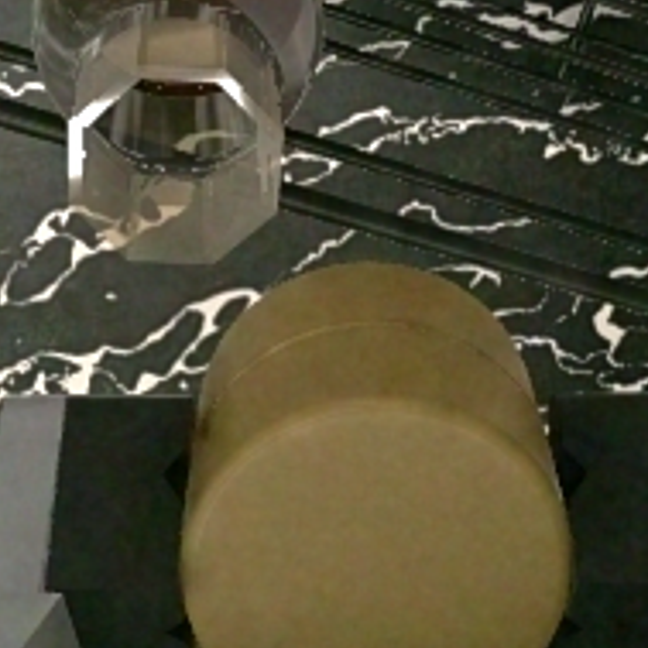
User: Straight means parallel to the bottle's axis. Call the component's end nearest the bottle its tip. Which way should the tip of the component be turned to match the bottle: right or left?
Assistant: Left
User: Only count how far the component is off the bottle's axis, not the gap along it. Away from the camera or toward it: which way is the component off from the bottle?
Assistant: away
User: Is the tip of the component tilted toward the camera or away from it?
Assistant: away
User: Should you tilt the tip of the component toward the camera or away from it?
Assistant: toward
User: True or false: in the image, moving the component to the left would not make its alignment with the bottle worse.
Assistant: True
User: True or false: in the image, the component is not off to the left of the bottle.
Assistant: True
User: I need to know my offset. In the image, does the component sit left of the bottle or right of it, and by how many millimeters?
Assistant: Right of it, 15.9 mm
